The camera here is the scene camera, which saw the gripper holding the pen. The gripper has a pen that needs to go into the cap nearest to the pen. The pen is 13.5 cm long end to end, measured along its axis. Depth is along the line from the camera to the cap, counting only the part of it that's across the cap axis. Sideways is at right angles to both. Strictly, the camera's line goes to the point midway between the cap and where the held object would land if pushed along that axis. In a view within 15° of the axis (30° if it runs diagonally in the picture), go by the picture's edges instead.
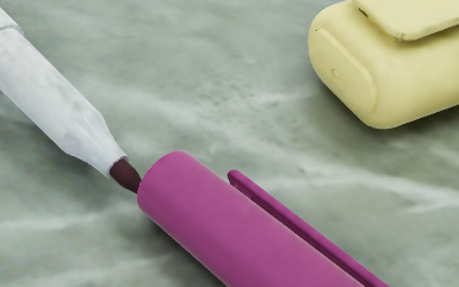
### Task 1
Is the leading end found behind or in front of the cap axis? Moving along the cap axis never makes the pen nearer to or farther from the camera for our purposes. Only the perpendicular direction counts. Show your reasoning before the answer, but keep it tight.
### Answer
Leading end at [142, 191], cap at [164, 181]
Gap along the axis ≈ 0.9 mm
Pushed straight in, it lands at [146, 194]
Its miss has a component of 5.8 px toward the viewer
Scale that way ≈ 3.79 px/mm
Offset = 5.8 / 3.79 = 1.5 mm
Answer: In front
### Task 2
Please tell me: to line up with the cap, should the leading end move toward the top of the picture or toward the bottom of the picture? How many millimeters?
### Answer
Up, 3.2 mm
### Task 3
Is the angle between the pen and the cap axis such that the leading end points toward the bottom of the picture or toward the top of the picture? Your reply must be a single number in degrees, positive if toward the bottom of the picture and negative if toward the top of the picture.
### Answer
4
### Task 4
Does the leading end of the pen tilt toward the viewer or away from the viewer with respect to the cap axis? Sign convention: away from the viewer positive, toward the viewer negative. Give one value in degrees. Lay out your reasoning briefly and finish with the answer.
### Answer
Leading end at [142, 191]
30 mm back along its center line: [18, 69]
If it were straight, that would be at [20, 89]
The difference has a component of 15.9 px toward the viewer
At about 4.2 px/mm, that's 15.9 / 4.2 = 3.8 mm
Its rear end leans asin(3.8 / 30) = 7° that way, so its leading end points away from the viewer
Answer: 7
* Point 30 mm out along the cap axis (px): [41, 80]
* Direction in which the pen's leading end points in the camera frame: [0.62, 0.64, -0.45]
